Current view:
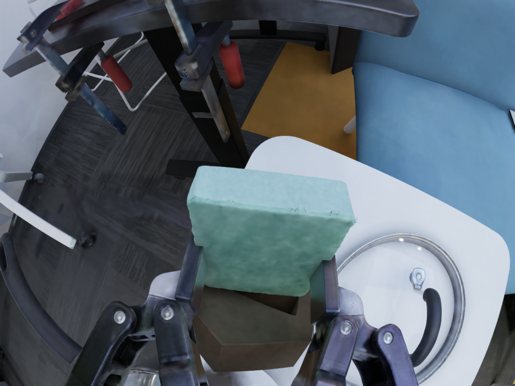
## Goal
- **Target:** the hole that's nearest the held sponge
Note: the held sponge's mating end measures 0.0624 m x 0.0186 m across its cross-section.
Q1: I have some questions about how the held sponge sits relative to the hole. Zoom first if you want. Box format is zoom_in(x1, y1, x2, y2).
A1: zoom_in(110, 120, 350, 360)
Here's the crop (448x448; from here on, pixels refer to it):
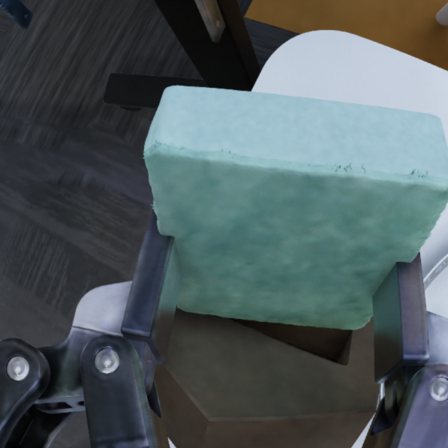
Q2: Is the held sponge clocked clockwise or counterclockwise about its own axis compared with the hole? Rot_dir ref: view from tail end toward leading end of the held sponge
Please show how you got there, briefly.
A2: Across its leading end, its midline runs from (187, 291) to (354, 307)
Matched to the hole, that would run from (195, 268) to (351, 330)
So it's rolled about 18° counterclockwise
=> Counterclockwise
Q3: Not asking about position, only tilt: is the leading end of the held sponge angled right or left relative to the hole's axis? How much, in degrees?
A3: Right, 2°
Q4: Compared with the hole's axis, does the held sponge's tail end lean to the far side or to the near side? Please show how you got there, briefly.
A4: If it were straight, the held sponge would be seen about 52° from end-on
It's seen about 23° from end-on
Its tail end leans 52 - 23 = 29° to the near side, so its leading end points to the far side
=> Near side
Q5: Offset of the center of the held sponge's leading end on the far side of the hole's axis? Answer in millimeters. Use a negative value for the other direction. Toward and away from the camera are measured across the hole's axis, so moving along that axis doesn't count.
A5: -4.6
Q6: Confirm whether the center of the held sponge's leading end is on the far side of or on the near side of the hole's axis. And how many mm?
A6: Near side, 4.6 mm
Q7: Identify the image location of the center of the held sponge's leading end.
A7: (271, 301)
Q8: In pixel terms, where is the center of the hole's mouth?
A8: (267, 315)
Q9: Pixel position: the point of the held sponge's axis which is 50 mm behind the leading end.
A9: (288, 222)
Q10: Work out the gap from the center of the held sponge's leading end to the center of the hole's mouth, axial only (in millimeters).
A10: 10.9 mm
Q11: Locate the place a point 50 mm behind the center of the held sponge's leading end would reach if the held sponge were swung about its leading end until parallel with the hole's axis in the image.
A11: (314, 168)
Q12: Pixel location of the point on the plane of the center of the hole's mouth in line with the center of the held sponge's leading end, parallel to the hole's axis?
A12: (264, 323)
